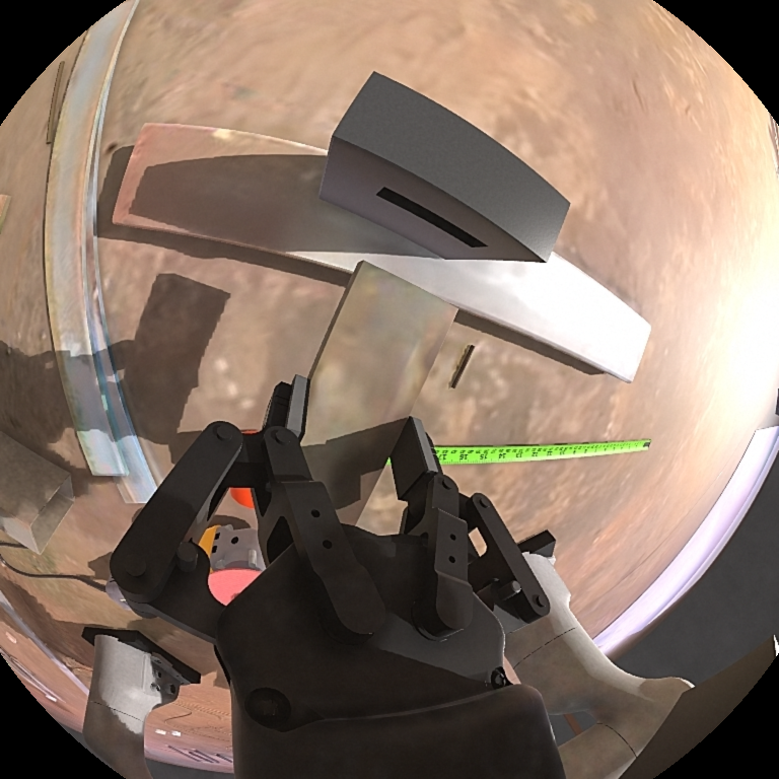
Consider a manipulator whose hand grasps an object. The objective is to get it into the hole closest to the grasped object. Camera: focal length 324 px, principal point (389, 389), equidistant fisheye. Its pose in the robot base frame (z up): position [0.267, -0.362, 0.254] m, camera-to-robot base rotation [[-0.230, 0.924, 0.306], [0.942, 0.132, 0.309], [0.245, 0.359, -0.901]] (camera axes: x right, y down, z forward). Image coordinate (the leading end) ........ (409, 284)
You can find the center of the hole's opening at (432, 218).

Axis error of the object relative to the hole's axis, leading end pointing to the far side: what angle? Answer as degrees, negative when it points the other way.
5
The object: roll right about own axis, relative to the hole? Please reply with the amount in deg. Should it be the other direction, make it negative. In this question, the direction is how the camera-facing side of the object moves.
0
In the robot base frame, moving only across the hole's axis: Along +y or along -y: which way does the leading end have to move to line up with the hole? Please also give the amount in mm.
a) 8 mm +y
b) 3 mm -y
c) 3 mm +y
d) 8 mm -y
b
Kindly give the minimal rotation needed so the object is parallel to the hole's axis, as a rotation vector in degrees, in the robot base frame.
[1, 5, 1]
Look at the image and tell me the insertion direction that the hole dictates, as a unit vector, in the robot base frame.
[-0.98, 0.20, 0.00]
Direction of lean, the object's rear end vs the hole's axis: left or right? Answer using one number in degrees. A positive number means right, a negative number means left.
1
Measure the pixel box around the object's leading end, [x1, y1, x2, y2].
[357, 259, 459, 308]
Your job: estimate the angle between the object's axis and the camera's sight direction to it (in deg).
80°
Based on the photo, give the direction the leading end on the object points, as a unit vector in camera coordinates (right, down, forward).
[0.40, -0.90, -0.15]
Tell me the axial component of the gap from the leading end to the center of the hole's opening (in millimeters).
33 mm
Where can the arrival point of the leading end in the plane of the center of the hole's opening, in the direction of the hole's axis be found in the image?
(439, 221)
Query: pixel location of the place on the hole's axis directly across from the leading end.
(403, 281)
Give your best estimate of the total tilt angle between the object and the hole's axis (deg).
5°
